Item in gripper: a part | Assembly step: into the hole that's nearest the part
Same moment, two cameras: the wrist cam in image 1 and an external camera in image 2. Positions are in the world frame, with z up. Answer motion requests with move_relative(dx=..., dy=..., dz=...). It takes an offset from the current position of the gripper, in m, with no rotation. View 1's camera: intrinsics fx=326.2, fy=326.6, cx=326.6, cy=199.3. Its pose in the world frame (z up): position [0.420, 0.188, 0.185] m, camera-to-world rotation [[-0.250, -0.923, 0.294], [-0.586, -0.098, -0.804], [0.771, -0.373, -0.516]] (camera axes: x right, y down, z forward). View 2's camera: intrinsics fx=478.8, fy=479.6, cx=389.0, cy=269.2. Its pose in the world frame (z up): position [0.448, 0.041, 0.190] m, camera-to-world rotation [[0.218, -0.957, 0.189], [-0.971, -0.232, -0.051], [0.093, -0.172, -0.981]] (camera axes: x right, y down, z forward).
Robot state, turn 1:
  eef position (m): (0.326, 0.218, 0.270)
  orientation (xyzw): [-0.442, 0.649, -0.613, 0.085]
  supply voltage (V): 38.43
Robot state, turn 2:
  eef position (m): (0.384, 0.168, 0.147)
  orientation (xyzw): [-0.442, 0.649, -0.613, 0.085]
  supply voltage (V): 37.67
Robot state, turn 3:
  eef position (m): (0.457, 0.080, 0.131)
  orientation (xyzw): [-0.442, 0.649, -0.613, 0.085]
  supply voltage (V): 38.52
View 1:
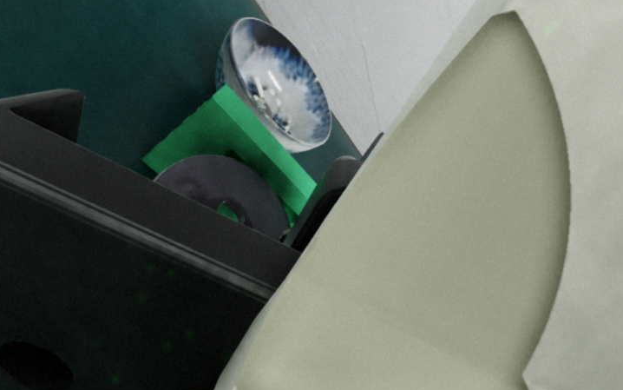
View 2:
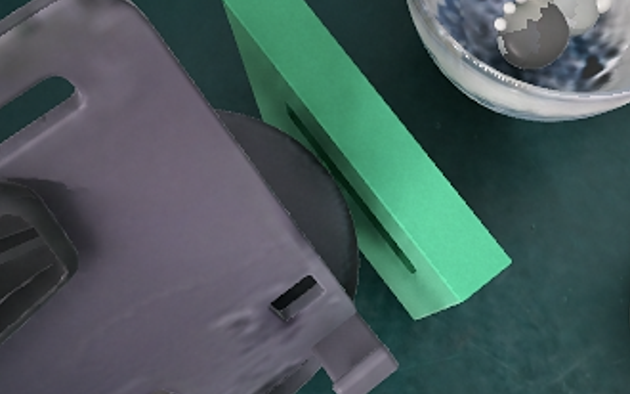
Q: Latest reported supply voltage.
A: 38.52 V
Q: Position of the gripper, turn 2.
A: (0.384, 0.168, 0.147)
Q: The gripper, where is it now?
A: (0.457, 0.080, 0.131)
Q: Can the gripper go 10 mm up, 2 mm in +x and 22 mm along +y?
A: move_relative(dx=0.002, dy=0.022, dz=0.010)
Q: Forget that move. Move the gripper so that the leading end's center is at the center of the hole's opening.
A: move_relative(dx=-0.001, dy=-0.007, dz=-0.006)
